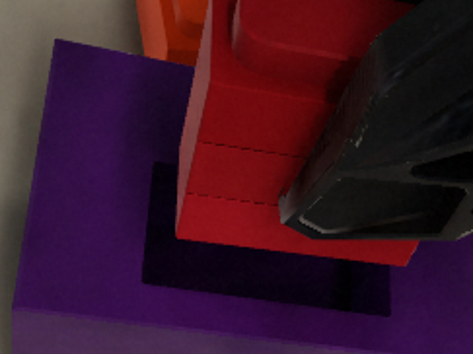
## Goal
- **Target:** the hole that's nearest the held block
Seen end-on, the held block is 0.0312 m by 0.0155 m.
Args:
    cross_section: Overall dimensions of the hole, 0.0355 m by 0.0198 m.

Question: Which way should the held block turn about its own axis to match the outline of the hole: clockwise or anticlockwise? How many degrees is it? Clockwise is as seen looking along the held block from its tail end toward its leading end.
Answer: Clockwise, 1°
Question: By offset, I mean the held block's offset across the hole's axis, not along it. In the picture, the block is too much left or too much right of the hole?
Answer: Too much right
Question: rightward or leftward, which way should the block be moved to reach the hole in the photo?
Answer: leftward
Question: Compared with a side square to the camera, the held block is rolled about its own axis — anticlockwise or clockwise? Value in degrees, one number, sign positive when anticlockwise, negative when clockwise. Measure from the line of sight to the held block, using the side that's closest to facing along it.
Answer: 17
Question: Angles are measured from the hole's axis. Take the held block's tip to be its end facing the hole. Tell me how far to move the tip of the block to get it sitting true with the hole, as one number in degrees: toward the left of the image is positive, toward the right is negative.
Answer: 3°
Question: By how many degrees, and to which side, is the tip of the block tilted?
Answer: 3° to the right
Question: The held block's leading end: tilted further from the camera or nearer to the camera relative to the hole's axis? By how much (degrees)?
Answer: Nearer, 5°
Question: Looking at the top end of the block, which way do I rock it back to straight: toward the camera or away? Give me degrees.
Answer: Toward the camera, 5°
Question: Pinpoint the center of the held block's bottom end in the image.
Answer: [293, 207]
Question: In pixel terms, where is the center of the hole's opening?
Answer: [273, 239]
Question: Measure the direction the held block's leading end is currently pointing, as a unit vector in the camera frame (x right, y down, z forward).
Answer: [-0.31, 0.49, 0.81]
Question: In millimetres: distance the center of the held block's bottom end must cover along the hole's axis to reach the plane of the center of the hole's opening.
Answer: 9.3 mm
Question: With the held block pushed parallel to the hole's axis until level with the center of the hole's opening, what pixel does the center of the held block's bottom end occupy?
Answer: [278, 240]
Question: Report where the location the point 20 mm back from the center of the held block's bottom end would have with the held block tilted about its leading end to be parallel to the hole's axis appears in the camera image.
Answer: [333, 121]
